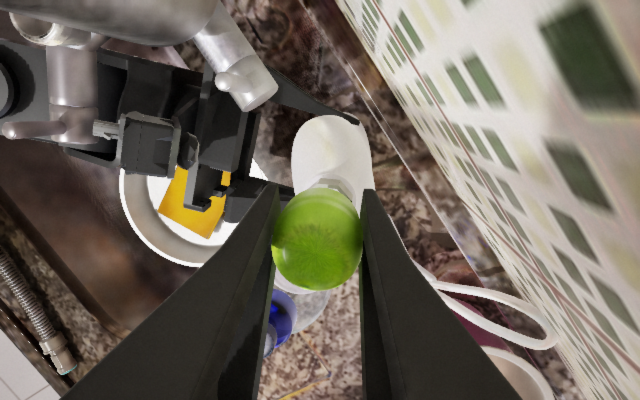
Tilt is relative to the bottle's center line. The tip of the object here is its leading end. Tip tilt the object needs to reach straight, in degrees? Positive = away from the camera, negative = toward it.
-4°
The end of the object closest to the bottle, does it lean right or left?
It leans left.
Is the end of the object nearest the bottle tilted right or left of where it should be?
left
